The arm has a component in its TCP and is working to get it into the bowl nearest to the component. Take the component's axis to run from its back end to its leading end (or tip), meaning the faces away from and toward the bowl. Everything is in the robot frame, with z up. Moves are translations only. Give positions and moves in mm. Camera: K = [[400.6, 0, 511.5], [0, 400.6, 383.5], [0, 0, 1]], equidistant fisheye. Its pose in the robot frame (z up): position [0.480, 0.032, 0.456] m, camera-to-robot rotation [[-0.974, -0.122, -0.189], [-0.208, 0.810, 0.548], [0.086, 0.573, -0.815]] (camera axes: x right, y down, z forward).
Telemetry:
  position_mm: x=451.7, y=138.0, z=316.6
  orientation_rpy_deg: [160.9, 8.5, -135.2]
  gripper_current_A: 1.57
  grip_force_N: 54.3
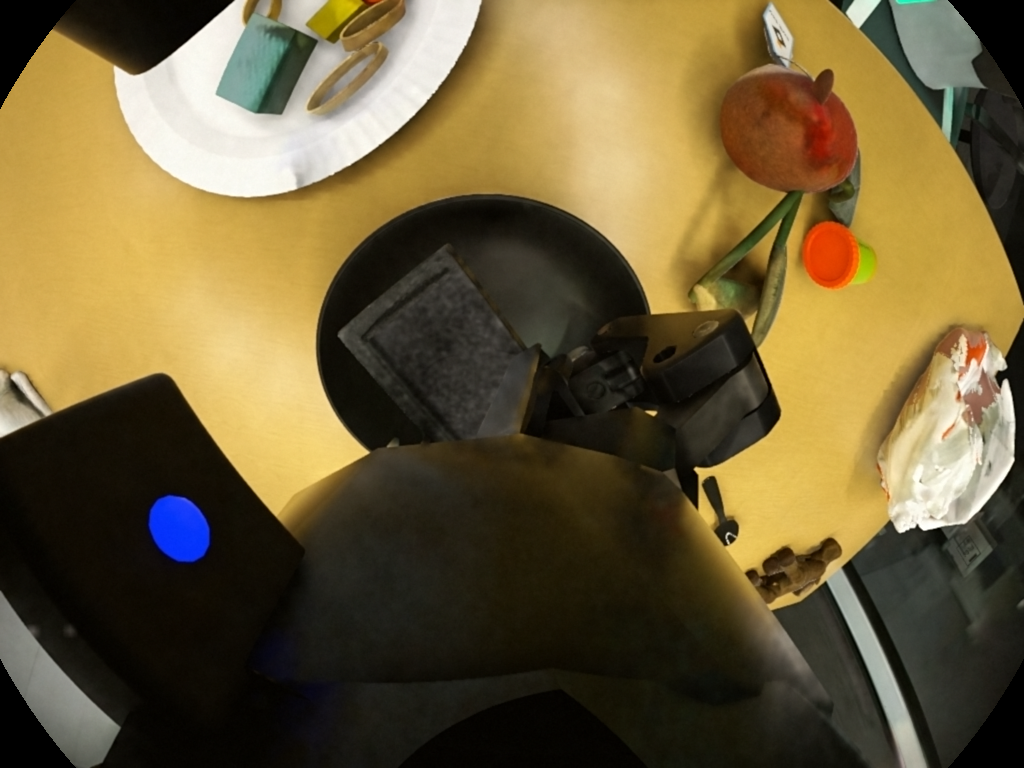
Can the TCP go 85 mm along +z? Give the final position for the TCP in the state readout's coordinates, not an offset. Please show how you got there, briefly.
Now at x=451.7, y=138.0, z=316.6
Move by x=0.0, y=0.0, z=85.0
x: 451.7 + 0.0 = 451.7
y: 138.0 + 0.0 = 138.0
z: 316.6 + 85.0 = 401.6
Answer: x=451.7, y=138.0, z=401.6
